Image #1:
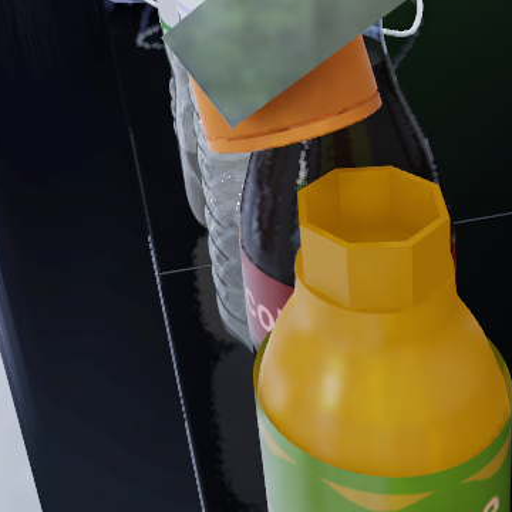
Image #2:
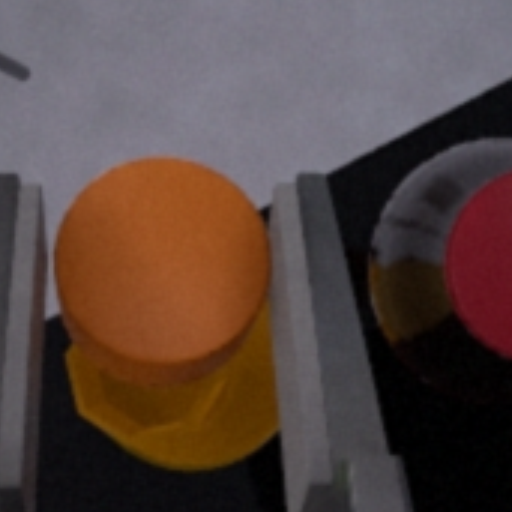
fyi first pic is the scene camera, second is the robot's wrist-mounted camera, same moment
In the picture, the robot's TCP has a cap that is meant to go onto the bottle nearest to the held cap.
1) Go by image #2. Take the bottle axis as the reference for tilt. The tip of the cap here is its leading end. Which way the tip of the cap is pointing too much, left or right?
It points too much to the left.
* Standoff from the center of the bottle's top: 11.3 mm
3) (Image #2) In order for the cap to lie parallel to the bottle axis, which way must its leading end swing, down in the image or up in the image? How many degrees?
15 degrees up
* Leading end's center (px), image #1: [294, 127]
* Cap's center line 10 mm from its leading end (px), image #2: [161, 271]
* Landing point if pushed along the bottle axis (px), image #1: [298, 179]
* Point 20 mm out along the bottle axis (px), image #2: [106, 379]
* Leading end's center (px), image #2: [158, 288]
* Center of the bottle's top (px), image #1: [370, 204]
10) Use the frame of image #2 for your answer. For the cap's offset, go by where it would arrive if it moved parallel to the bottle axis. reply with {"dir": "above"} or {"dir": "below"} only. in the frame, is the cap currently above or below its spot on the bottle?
{"dir": "above"}
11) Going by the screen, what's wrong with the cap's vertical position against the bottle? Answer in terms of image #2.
It's high
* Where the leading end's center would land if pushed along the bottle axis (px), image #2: [174, 288]
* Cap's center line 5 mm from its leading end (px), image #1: [286, 101]
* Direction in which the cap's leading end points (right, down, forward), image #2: [-0.04, 0.30, 0.95]
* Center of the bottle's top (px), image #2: [139, 369]
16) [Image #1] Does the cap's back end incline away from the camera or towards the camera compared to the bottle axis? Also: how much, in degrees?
19 degrees away
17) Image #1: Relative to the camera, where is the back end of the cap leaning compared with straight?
Away from the camera
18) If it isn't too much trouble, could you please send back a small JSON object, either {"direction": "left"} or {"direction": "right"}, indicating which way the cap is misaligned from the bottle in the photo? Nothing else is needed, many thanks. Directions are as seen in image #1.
{"direction": "left"}
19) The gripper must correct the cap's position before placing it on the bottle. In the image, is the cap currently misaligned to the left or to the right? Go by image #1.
To the left
